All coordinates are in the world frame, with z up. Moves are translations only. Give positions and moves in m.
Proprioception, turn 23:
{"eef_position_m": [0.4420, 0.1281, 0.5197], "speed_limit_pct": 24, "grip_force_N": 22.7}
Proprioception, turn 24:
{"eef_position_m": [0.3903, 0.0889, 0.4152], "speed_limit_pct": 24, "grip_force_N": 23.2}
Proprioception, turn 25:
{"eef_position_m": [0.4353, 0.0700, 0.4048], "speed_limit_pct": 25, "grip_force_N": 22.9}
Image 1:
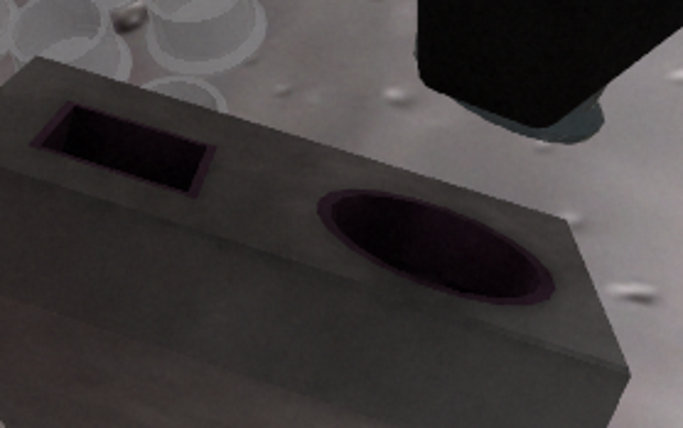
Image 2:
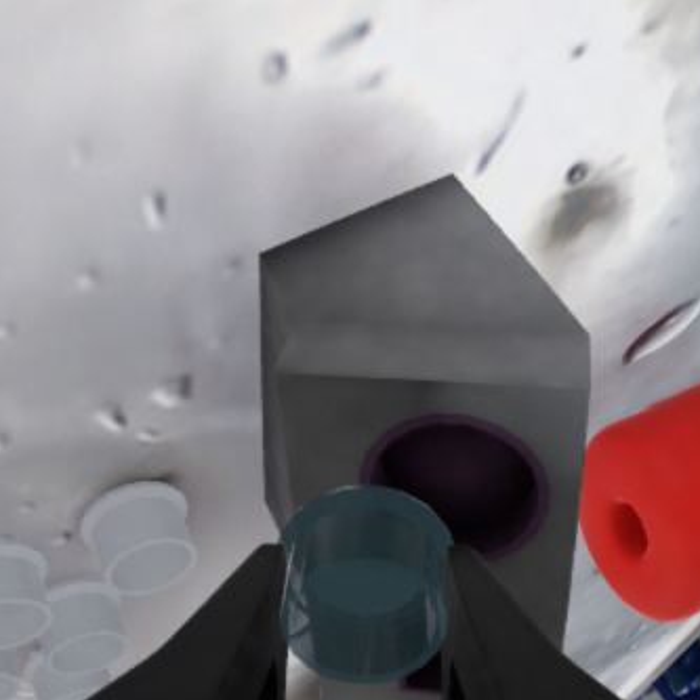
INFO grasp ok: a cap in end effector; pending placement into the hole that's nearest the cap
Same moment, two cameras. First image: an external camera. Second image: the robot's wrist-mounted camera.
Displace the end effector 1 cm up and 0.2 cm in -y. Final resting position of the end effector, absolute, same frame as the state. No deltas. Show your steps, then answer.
Now at [0.4353, 0.0700, 0.4048]
Move by [0.0000, -0.0020, 0.0100]
x: 0.4353 + 0.0000 = 0.4353
y: 0.0700 - 0.0020 = 0.0680
z: 0.4048 + 0.0100 = 0.4148
Answer: [0.4353, 0.0680, 0.4148]
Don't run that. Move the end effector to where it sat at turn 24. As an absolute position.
[0.3903, 0.0889, 0.4152]
